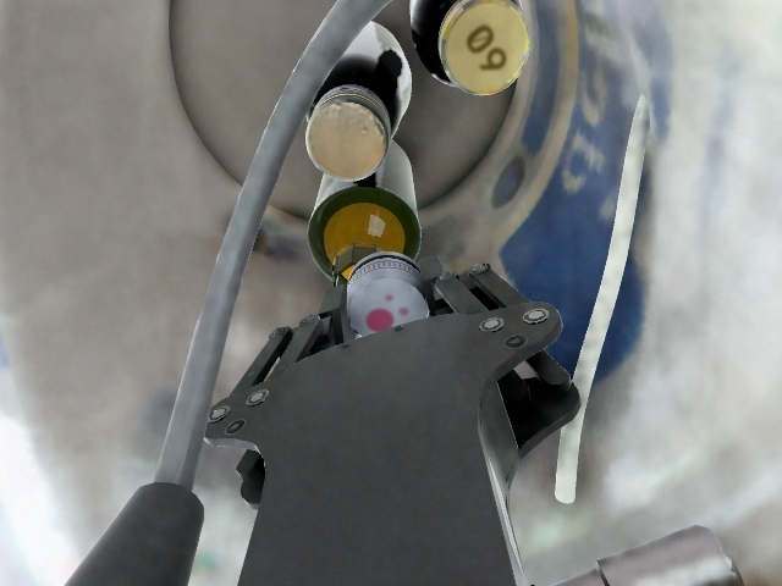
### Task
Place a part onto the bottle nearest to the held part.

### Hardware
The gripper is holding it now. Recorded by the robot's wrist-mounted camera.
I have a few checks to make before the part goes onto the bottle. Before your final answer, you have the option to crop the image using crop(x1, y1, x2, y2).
crop(280, 150, 490, 360)
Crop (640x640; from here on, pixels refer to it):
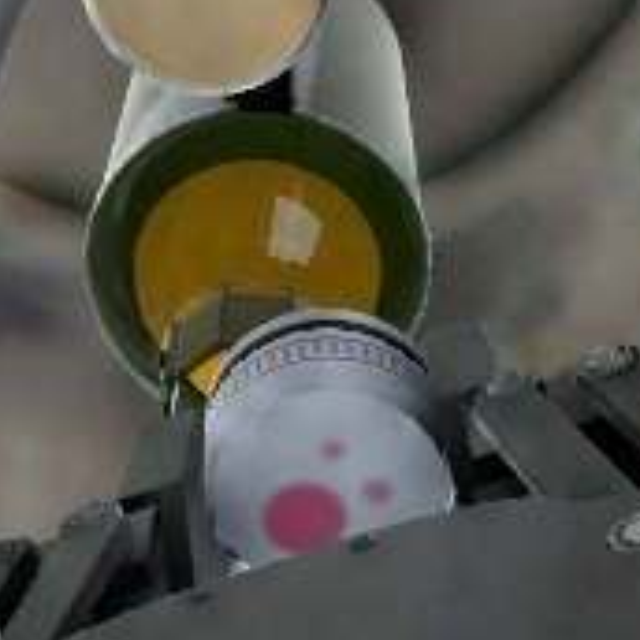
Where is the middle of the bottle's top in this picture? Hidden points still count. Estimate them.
[249, 419]
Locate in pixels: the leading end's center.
[324, 415]
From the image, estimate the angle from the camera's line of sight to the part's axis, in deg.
29
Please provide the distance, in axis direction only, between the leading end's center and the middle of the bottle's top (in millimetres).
4.0
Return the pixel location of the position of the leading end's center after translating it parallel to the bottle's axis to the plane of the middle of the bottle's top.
[325, 397]
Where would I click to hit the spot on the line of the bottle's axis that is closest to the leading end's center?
[247, 437]
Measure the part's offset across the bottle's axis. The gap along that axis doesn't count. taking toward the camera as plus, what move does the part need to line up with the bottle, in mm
-3.8 mm
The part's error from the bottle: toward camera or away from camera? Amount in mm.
Toward camera, 3.8 mm.
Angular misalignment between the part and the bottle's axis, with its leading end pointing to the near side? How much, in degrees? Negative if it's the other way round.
-5
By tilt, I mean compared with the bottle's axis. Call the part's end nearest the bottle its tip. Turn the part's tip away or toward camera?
toward
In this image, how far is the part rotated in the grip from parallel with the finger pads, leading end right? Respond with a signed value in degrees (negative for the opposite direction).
0
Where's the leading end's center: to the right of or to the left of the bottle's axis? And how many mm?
9.4 mm right
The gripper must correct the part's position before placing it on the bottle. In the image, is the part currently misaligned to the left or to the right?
To the right
